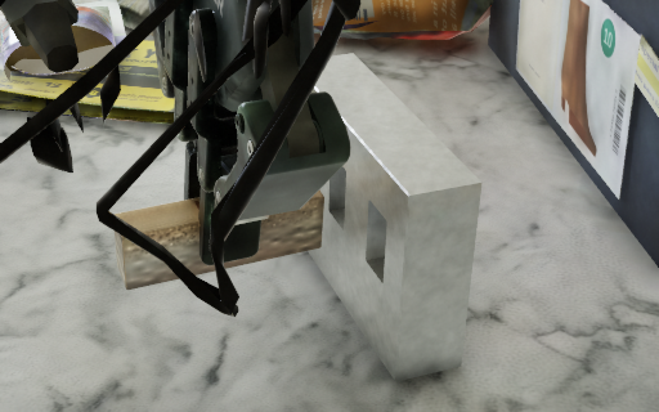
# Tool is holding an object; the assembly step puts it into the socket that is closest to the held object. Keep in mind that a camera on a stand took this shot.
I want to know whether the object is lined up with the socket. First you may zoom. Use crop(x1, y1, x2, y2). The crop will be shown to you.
crop(40, 90, 350, 400)
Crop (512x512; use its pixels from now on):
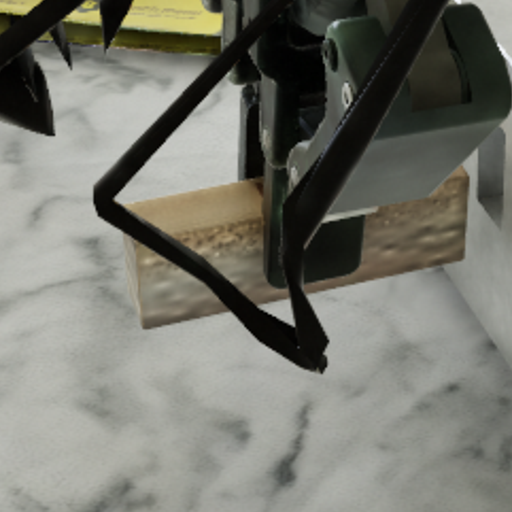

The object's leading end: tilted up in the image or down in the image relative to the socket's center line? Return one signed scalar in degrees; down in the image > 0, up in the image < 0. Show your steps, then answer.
Leading end at (456,200)
50 mm back along its center line: (243,244)
If it were straight, that would be at (242,239)
The difference has a component of 5.5 px down in the image
At about 4.58 px/mm, that's 5.5 / 4.58 = 1.2 mm
Its rear end leans asin(1.2 / 50) = 1° that way, so its leading end points up in the image
Answer: -1

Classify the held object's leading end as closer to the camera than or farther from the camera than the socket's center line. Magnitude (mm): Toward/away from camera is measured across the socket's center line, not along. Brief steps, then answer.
Leading end at (456,200), socket at (490,167)
Gap along the axis ≈ 7.5 mm
Pushed straight in, it lands at (487,194)
Its miss has a component of 8.1 px farther from the camera
Scale that way ≈ 1.47 px/mm
Offset = 8.1 / 1.47 = 5.5 mm
Answer: farther, 5.5 mm

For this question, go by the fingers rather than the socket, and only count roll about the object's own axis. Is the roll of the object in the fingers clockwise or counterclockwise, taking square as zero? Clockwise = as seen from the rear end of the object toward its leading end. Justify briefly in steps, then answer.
Across its leading end, its midline runs from (454,241) to (459,157)
Square in the fingers, that would run from (453,239) to (460,159)
So it's rolled about 4° counterclockwise
Answer: counterclockwise

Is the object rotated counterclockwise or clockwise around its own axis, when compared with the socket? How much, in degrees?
clockwise, 8°
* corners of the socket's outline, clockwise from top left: (479,101), (505,133), (501,232), (476,198)
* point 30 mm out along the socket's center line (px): (364,189)
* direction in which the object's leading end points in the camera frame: [0.93, -0.19, 0.32]
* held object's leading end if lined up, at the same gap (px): (459,172)
